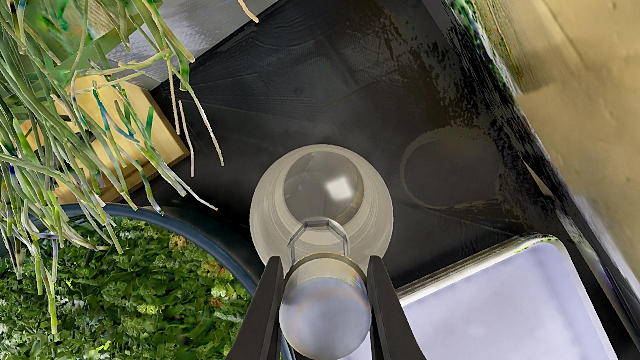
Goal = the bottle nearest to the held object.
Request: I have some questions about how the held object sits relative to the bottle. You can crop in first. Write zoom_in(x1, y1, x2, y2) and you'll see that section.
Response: zoom_in(240, 150, 450, 360)
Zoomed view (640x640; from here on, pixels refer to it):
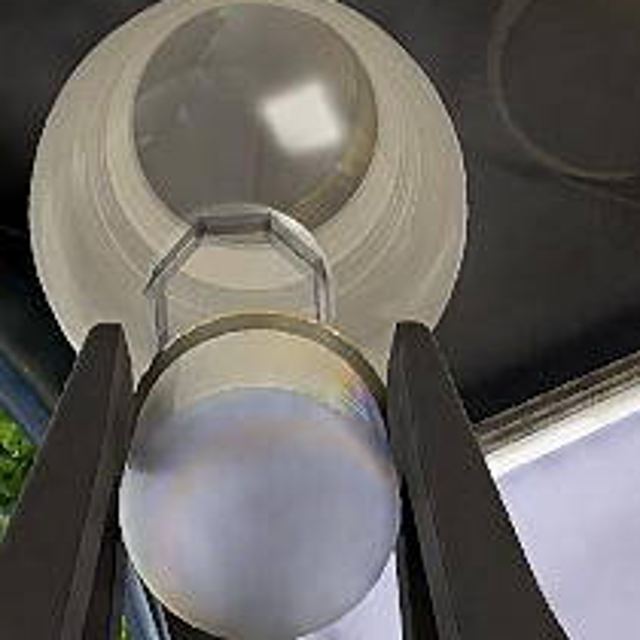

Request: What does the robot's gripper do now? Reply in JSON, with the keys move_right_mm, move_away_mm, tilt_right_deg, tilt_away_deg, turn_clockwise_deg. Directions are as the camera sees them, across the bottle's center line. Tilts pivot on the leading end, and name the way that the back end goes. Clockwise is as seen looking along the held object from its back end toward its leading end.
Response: {"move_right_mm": -3.3, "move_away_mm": -11.2, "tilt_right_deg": 0, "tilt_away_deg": -4, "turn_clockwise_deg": 0}

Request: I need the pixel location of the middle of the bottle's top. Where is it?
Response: (238, 326)

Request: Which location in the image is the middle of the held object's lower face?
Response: (260, 439)

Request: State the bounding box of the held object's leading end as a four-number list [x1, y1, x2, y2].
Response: [125, 308, 396, 565]

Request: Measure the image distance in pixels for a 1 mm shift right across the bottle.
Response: 7.8

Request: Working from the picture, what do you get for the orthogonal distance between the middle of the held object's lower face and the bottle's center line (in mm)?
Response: 11.6 mm
